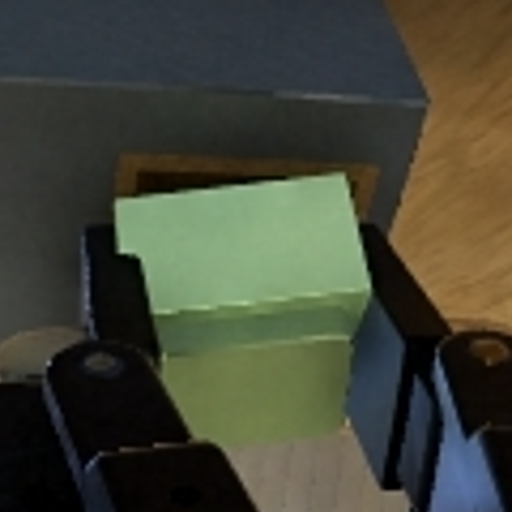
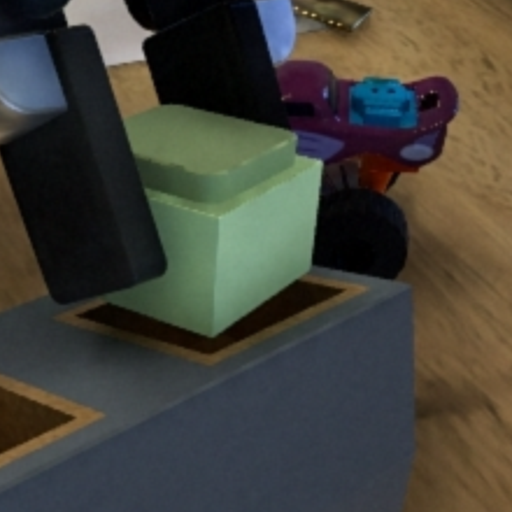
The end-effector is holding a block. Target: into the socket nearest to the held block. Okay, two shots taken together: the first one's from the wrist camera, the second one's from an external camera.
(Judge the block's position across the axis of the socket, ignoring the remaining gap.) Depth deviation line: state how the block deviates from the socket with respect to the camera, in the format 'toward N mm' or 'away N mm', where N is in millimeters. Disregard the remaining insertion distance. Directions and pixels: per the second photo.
away 2.6 mm
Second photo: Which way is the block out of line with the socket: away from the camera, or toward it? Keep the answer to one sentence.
It is out of line away from the camera.
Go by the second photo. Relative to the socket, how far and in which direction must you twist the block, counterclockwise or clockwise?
Twist it 12° clockwise.
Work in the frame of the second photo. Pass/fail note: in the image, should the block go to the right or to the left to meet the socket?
To the right
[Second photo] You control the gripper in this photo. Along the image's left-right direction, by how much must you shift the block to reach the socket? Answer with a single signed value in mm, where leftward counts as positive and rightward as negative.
-4.0 mm
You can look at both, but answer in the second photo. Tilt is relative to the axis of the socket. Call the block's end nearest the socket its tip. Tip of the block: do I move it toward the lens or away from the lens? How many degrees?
Toward the lens, 7°
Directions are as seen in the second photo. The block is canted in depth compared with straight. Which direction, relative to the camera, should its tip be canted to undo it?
Toward the camera
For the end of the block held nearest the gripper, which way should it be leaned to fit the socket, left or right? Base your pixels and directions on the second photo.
left
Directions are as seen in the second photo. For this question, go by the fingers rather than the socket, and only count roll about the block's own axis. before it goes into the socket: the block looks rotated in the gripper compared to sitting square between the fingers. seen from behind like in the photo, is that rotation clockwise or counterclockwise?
counterclockwise
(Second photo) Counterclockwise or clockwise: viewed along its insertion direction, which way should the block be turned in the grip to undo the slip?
It should be turned clockwise in the grip.
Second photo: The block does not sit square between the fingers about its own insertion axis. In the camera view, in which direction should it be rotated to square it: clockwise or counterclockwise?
Clockwise
